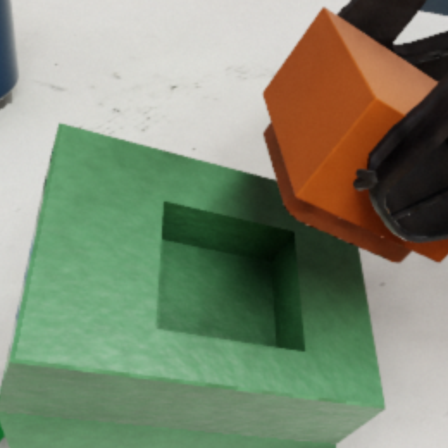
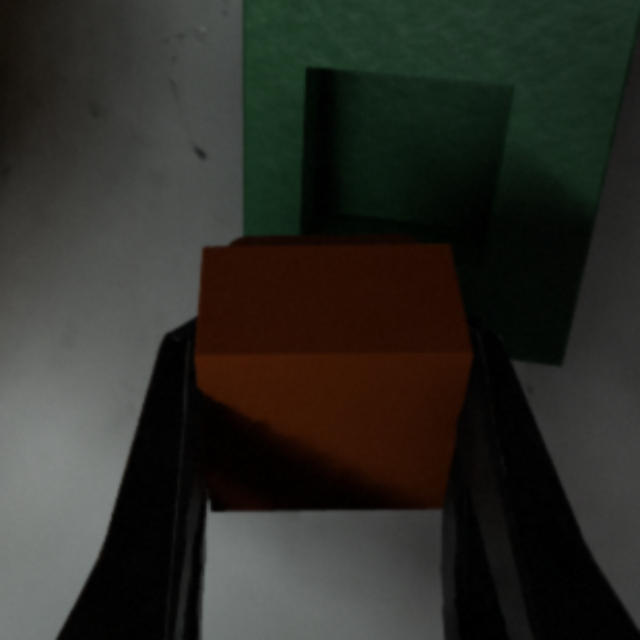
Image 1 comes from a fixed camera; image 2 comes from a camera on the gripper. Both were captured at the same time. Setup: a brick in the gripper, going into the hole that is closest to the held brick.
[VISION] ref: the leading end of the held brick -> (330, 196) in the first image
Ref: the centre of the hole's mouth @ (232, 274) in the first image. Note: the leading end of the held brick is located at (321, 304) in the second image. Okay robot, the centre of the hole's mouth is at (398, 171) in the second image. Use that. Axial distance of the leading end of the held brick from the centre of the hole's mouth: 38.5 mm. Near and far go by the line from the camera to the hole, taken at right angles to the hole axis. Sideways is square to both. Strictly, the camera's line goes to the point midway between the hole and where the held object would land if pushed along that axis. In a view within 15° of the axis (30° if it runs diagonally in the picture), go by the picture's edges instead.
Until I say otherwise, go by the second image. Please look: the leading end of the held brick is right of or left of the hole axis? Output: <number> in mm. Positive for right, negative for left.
-5.5
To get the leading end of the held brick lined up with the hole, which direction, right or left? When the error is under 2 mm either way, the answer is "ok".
right
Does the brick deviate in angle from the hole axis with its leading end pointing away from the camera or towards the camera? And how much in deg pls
towards, 9°
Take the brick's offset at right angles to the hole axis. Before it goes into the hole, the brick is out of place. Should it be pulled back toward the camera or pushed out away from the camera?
Pulled back
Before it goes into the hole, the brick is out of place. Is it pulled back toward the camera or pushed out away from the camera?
Pushed out
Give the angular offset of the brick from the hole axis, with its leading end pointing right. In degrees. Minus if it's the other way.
-15
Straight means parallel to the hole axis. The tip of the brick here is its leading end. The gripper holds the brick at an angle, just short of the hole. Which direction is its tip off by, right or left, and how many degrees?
Left, 15 degrees
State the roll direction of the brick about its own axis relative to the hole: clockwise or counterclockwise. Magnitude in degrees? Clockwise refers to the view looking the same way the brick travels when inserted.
0°
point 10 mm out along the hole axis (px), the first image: (249, 250)
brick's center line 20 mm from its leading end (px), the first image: (402, 111)
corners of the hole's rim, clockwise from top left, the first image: (163, 200), (294, 231), (305, 352), (155, 328)
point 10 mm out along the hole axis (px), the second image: (391, 196)
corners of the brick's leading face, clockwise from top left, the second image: (223, 234), (424, 231), (406, 365), (232, 367)
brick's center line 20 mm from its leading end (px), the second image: (328, 414)
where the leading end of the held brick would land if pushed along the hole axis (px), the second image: (360, 188)
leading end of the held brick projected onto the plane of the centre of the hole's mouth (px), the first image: (250, 301)
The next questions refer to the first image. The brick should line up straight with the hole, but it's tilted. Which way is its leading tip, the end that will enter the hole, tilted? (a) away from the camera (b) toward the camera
b
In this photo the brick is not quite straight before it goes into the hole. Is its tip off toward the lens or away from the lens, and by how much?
Toward the lens, 17°
